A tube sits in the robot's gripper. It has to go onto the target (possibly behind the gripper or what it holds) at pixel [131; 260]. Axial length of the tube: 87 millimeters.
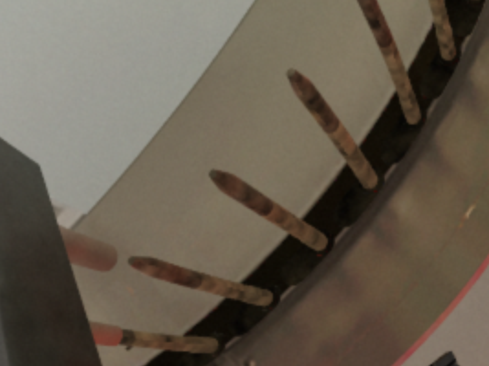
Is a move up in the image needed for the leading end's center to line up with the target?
Yes

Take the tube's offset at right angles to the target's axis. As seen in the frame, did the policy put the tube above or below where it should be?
Below

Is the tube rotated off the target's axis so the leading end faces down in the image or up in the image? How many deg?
0°

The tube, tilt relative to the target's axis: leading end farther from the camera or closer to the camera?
Farther

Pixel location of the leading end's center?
[105, 257]

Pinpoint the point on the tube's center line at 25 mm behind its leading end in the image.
[71, 247]

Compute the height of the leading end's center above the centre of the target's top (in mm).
15.0 mm

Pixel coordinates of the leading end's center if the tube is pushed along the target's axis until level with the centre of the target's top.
[128, 265]
